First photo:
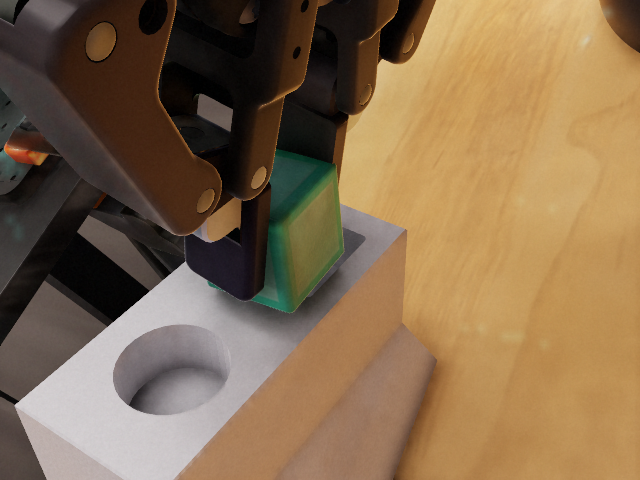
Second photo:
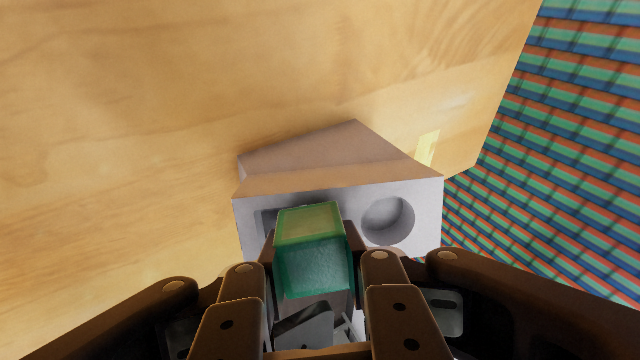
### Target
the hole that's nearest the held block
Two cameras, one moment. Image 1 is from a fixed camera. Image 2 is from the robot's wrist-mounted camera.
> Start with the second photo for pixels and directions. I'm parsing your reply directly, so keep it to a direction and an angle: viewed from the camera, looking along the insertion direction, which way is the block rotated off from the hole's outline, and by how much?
counterclockwise 4°
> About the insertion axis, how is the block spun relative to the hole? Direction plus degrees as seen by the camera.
CCW 4°
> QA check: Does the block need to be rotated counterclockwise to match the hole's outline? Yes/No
No
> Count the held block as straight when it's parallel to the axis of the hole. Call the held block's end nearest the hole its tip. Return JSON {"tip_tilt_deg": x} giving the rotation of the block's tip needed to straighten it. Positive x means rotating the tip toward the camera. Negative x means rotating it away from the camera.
{"tip_tilt_deg": -5}
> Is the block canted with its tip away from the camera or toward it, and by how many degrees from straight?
Tip toward the camera, 5°
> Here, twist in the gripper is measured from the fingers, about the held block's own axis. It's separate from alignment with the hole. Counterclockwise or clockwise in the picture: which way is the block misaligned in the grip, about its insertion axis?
counterclockwise
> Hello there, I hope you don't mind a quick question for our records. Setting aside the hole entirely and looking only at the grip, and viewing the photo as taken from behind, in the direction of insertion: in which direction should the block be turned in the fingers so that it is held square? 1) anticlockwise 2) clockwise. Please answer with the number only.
2
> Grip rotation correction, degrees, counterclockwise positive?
-5°
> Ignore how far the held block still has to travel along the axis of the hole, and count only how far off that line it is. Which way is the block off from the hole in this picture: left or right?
right
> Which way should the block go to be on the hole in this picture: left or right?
left
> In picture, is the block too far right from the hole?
Yes
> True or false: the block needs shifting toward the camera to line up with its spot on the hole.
False
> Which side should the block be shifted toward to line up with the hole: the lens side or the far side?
the far side
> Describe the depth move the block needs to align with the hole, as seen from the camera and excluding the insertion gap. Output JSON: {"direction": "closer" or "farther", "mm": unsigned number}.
{"direction": "farther", "mm": 4.4}
